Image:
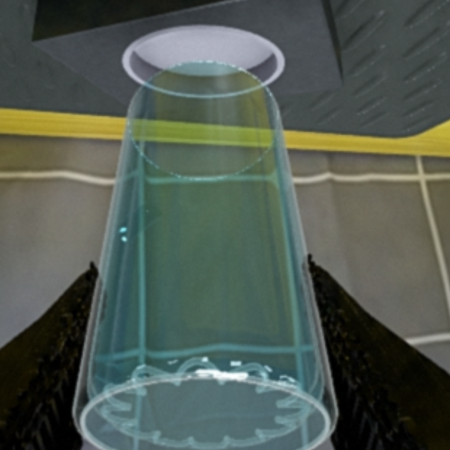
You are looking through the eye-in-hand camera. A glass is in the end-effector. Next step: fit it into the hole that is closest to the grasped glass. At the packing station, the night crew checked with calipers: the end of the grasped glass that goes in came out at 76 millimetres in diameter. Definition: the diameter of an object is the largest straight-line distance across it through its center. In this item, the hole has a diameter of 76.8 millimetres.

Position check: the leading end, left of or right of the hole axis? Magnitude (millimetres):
Right, 0.6 mm

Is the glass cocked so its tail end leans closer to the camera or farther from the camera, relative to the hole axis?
Closer

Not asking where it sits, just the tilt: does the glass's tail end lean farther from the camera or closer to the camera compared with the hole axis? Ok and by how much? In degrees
Closer, 33 degrees
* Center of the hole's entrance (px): (203, 67)
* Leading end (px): (203, 126)
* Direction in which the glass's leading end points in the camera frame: [0.01, -0.63, 0.78]
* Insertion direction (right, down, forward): [0.02, -0.95, 0.31]
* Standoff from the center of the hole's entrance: 32.7 mm
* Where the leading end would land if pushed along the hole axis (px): (204, 66)
